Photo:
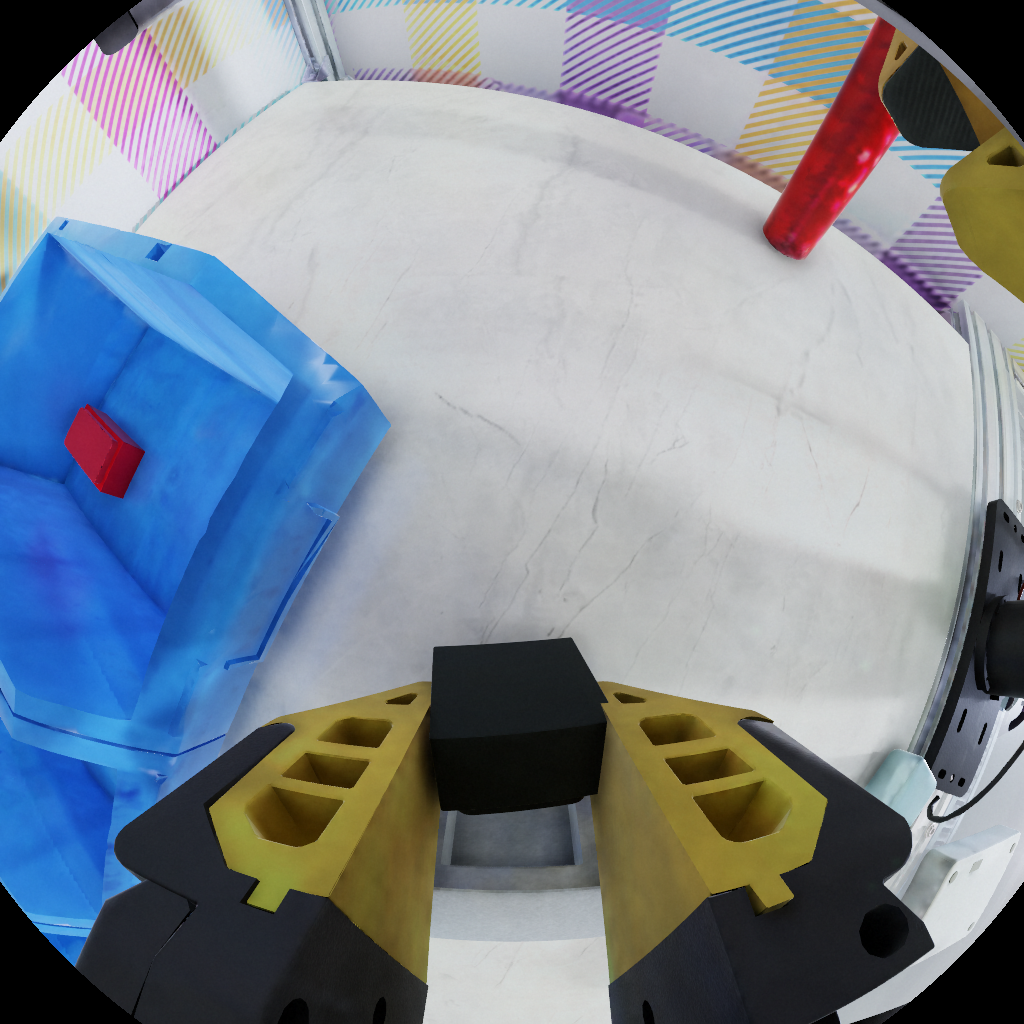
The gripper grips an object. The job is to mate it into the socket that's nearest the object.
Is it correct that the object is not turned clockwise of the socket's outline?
Yes
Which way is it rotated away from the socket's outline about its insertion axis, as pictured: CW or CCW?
CCW
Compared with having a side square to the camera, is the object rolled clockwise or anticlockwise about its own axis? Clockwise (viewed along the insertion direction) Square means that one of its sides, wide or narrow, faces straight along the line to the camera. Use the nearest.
Anticlockwise
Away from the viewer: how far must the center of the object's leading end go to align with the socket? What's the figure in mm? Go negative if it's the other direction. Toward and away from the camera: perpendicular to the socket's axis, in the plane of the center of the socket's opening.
+1.9
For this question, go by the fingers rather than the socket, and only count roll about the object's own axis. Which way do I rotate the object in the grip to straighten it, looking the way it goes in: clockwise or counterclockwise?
clockwise
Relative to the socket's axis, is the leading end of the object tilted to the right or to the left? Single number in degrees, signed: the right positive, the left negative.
0
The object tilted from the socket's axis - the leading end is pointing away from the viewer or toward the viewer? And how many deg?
3 degrees toward
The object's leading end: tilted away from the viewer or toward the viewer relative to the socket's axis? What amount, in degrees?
3 degrees toward
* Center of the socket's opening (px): (512, 814)
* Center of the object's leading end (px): (514, 767)
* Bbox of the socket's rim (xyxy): [440, 767, 583, 864]
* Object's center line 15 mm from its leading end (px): (513, 717)
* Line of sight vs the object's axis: 45 degrees
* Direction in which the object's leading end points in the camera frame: [0.01, 0.98, 0.20]
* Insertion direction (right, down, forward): [0.01, 0.97, 0.26]
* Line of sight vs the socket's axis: 35 degrees
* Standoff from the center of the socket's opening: 21.5 mm
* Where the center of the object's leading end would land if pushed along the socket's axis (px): (514, 820)
